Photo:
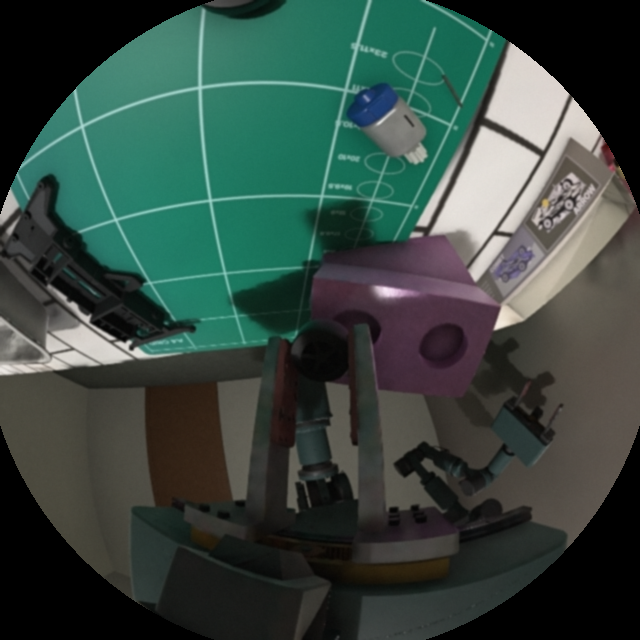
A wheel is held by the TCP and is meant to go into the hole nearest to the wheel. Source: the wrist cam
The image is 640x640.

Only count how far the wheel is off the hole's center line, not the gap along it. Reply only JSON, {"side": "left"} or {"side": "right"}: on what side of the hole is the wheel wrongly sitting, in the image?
{"side": "left"}
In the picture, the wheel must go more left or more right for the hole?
More right
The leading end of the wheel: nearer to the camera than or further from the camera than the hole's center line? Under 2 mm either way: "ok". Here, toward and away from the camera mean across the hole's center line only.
ok
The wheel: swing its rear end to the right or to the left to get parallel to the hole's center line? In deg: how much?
0 deg
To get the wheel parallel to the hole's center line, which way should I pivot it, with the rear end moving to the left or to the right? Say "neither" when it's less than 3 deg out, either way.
neither
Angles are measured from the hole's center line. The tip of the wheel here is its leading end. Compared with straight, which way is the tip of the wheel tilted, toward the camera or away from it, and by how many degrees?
Away from the camera, 4°
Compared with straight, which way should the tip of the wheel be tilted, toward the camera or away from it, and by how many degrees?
Toward the camera, 4°
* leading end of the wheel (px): (324, 344)
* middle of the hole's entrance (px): (353, 335)
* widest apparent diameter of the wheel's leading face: 58 px
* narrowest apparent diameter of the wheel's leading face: 50 px
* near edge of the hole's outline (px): (360, 310)
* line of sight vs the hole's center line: 29 deg
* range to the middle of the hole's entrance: 11.0 cm
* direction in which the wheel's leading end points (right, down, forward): [0.18, -0.37, 0.91]
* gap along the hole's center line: 15 mm
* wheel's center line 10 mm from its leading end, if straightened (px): (320, 358)
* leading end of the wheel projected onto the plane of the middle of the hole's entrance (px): (330, 328)
